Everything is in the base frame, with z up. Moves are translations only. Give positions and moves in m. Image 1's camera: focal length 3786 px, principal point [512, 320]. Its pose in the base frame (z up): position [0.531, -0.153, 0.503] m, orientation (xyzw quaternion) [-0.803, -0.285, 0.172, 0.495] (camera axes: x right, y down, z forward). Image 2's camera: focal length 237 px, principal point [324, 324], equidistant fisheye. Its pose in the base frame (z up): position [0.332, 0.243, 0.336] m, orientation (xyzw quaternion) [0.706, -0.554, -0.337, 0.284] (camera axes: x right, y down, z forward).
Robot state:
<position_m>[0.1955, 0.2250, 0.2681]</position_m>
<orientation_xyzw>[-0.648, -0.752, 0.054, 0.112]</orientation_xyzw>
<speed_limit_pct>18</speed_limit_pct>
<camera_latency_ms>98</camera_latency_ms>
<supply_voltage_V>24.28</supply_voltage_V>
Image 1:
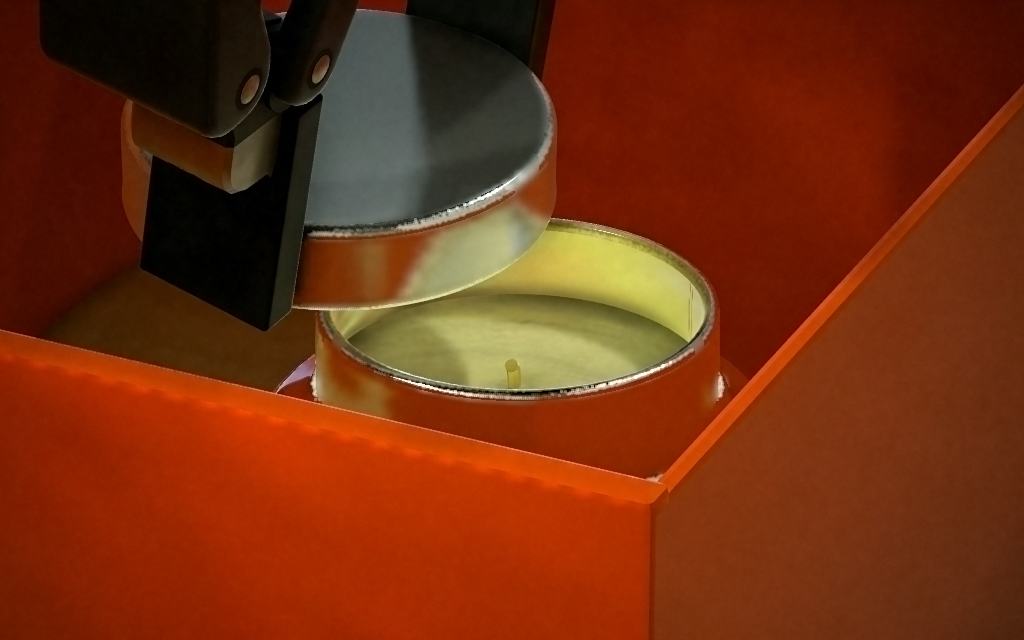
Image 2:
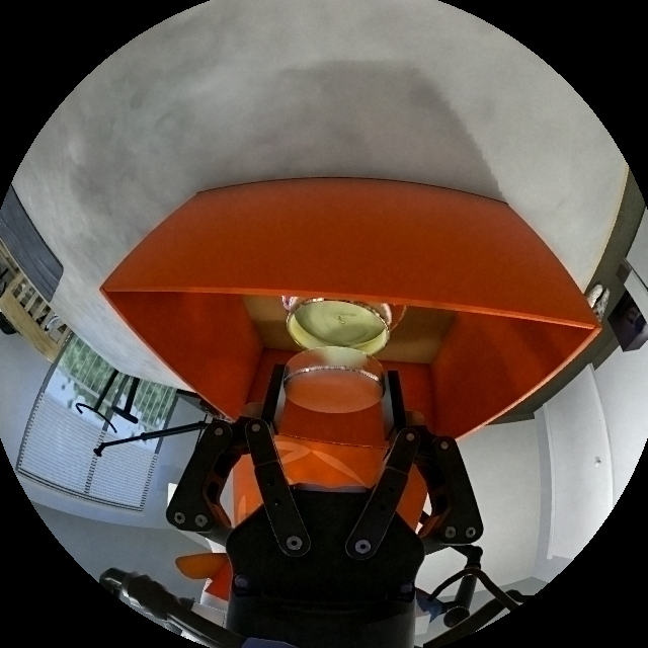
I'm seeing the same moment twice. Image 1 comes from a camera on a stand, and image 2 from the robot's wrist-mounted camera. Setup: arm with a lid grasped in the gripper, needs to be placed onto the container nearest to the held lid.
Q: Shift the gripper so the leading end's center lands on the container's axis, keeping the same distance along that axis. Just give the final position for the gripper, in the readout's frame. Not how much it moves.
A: [0.2245, 0.2307, 0.2681]
